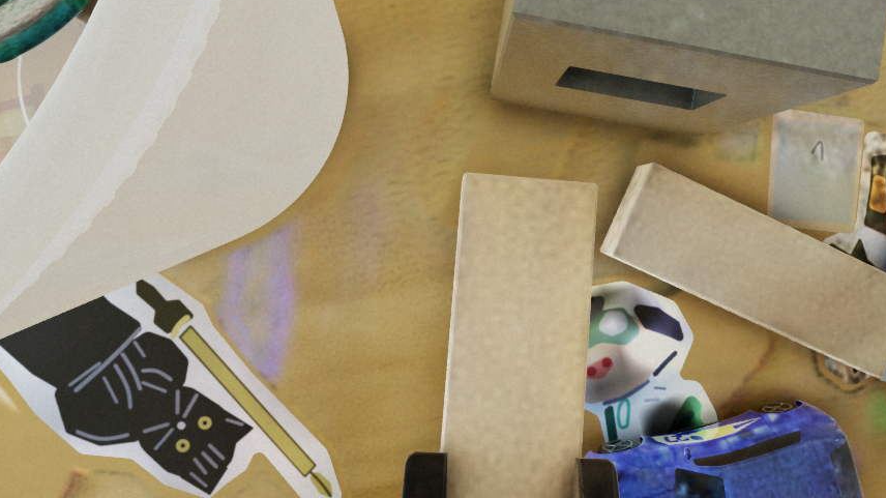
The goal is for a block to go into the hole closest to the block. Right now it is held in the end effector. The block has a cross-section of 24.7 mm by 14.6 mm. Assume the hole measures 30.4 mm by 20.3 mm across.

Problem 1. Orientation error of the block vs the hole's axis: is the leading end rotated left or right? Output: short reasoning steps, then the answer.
Leading end at (527, 181)
50 mm back along its center line: (508, 450)
If it were straight, that would be at (485, 442)
The difference has a component of 24.6 px right
At about 5.35 px/mm, that's 24.6 / 5.35 = 4.6 mm
Its tail end leans asin(4.6 / 50) = 5° that way, so its leading end points left
Answer: left

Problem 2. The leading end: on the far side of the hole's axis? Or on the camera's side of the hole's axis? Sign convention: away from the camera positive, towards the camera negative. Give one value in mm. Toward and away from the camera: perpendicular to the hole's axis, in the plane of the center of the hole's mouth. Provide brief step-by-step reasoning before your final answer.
Leading end at (527, 181), hole at (635, 90)
Gap along the axis ≈ 21.8 mm
Pushed straight in, it lands at (545, 69)
Its miss has a component of 6.8 px towards the camera
Scale that way ≈ 1.09 px/mm
Offset = 6.8 / 1.09 = 6.2 mm
Answer: -6.2

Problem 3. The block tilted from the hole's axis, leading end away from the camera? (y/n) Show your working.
If it were straight, the block would be seen about 87° from end-on
It's seen about 83° from end-on
Its tail end leans 87 - 83 = 4° towards the camera, so its leading end points away from the camera
Answer: yes

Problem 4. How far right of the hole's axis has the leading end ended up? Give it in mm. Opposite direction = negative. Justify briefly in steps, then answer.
Leading end at (527, 181), hole at (635, 90)
Gap along the axis ≈ 21.8 mm
Pushed straight in, it lands at (545, 69)
Its miss has a component of 92.5 px left
Scale that way ≈ 5.12 px/mm
Offset = 92.5 / 5.12 = 18.1 mm
Answer: -18.1
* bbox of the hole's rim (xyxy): [554, 65, 728, 110]
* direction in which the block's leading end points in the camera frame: [0.07, -0.99, 0.09]
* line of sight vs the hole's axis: 78 deg
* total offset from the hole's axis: 19.1 mm
